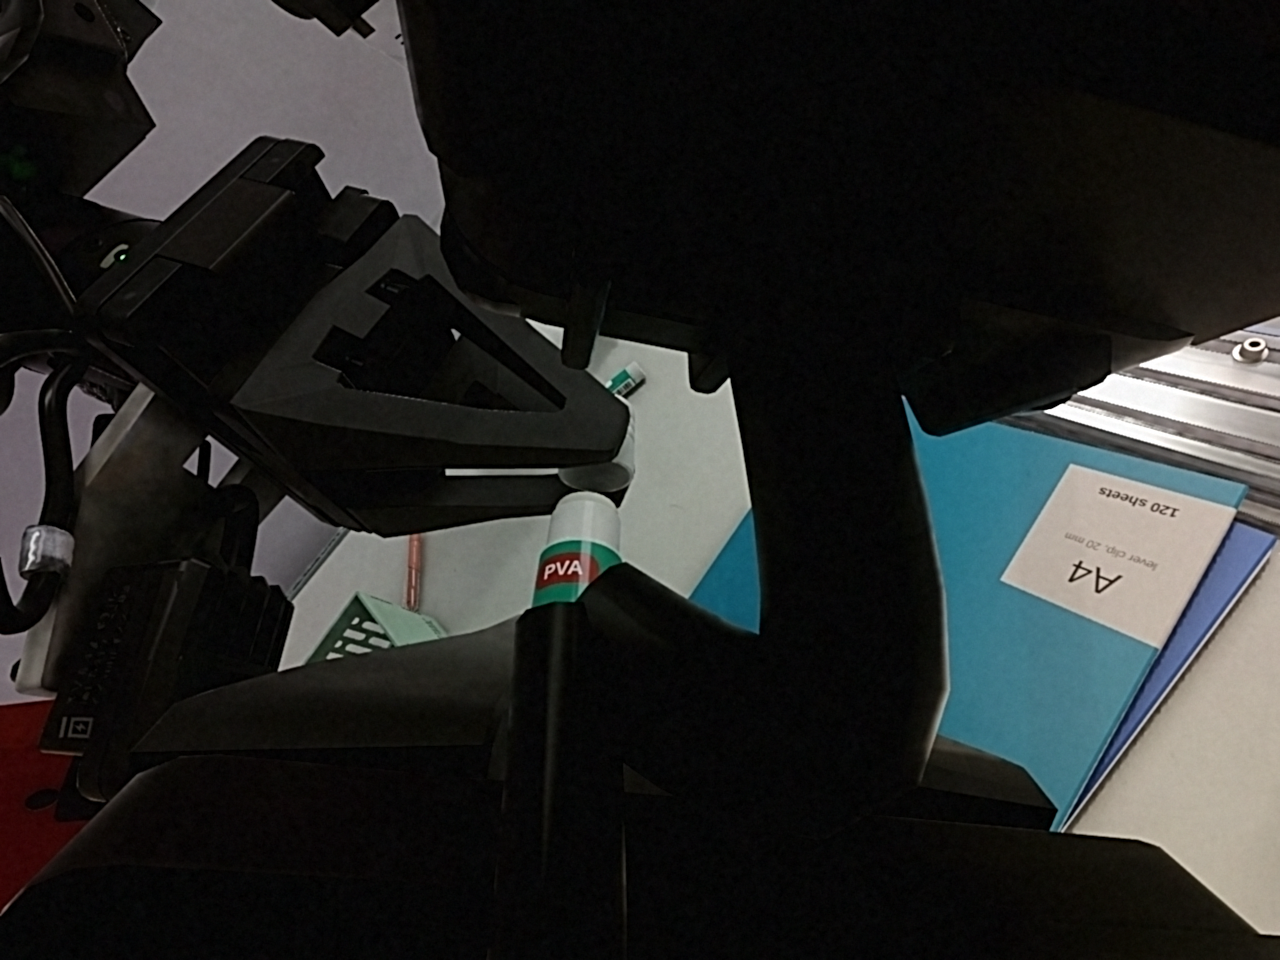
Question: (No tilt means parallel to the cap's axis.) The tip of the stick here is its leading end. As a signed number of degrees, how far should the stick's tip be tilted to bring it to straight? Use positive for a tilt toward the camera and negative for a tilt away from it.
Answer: +14°
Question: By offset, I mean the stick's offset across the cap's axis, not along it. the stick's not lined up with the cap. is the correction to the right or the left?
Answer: to the right
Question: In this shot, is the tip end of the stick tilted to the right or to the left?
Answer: It's tilted to the right.
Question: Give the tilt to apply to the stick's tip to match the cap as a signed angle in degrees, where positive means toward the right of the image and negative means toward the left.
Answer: -2°
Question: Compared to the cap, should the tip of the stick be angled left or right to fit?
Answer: Left.
